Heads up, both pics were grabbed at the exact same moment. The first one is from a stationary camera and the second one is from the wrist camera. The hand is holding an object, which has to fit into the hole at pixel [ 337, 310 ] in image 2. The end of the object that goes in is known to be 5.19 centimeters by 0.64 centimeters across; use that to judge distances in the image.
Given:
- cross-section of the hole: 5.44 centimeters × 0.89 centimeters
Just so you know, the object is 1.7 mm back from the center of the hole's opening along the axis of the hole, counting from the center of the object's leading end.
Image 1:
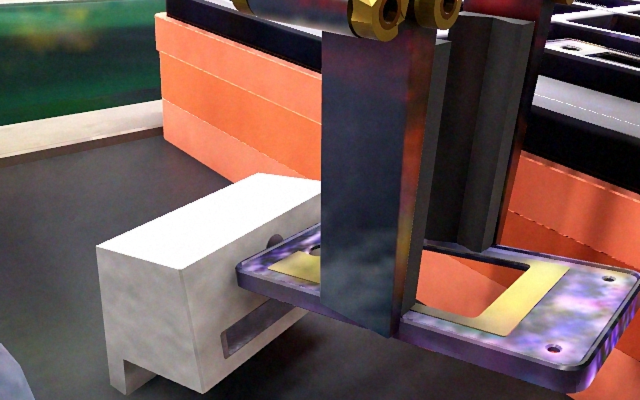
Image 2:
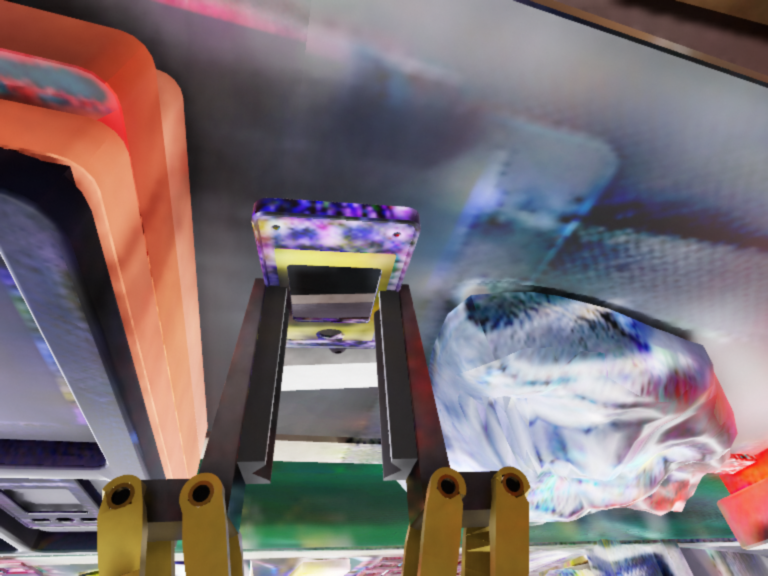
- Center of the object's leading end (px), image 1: [287, 246]
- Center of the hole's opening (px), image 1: [282, 303]
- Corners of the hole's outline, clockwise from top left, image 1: [225, 331], [326, 259], [329, 280], [229, 355]
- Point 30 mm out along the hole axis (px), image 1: [356, 324]
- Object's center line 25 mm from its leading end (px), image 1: [346, 261]
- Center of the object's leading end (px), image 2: [329, 342]
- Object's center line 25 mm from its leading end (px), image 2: [331, 322]
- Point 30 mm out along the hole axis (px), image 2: [335, 281]
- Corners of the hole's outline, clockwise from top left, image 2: [287, 304], [386, 302], [387, 316], [286, 319]
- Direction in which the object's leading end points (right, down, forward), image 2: [-0.14, 0.50, 0.85]
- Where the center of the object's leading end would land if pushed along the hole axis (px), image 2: [329, 344]
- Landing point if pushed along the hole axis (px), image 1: [283, 245]

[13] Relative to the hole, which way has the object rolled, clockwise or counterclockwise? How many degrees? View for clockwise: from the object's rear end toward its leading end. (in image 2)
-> 1° clockwise

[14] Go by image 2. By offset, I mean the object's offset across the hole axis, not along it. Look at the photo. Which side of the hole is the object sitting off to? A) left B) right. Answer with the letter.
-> A

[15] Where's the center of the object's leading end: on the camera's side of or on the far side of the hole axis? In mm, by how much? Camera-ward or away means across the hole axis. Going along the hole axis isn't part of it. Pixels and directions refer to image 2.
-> 19.5 mm to the camera's side

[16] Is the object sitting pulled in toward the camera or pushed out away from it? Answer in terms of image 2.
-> Pulled in toward the camera, 19.5 mm.

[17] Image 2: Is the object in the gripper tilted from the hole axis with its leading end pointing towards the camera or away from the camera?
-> Away

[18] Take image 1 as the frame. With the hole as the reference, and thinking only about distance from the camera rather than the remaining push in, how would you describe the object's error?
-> Closer to the camera than the target

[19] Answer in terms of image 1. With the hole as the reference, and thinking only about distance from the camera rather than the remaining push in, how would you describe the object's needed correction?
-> Further from the camera
